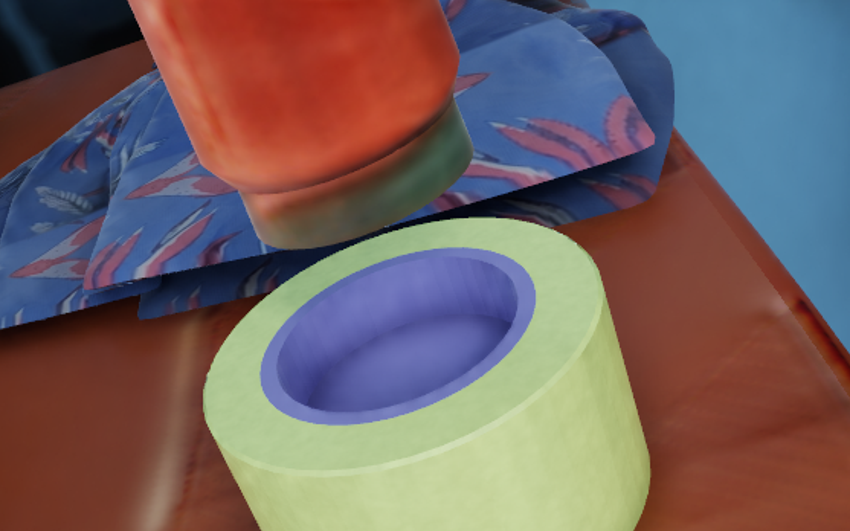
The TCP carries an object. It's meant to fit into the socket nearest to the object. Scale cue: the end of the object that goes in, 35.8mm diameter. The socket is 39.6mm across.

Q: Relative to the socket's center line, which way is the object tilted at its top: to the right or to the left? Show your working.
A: Lower end at (362, 185)
20 mm back along its center line: (306, 50)
If it were straight, that would be at (311, 50)
The difference has a component of 4.8 px to the left
At about 7.87 px/mm, that's 4.8 / 7.87 = 0.6 mm
Its top leans asin(0.6 / 20) = 2° that way, so its lower end points to the right
=> left
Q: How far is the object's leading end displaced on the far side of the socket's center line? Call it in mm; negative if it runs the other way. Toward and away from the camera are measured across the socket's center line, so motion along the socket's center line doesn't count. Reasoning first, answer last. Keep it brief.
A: Lower end at (362, 185), socket at (395, 328)
Gap along the axis ≈ 29.7 mm
Pushed straight in, it lands at (427, 357)
Its miss has a component of 38.7 px nearer to the camera
Scale that way ≈ 3.55 px/mm
Offset = 38.7 / 3.55 = 10.9 mm
=> -10.9
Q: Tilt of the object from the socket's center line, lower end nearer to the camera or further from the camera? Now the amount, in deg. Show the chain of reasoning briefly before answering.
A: Lower end at (362, 185)
20 mm back along its center line: (306, 50)
If it were straight, that would be at (311, 50)
The difference has a component of 2.8 px further from the camera
At about 2.45 px/mm, that's 2.8 / 2.45 = 1.1 mm
Its top leans asin(1.1 / 20) = 3° that way, so its lower end points nearer to the camera
=> nearer, 3°
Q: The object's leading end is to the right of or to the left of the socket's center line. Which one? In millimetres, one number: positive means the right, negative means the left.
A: 3.1
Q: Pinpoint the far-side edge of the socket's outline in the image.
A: (374, 271)
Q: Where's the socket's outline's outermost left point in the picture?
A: (276, 374)
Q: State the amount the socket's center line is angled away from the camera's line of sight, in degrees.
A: 58°
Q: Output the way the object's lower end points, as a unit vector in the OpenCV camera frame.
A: [0.36, 0.82, 0.45]
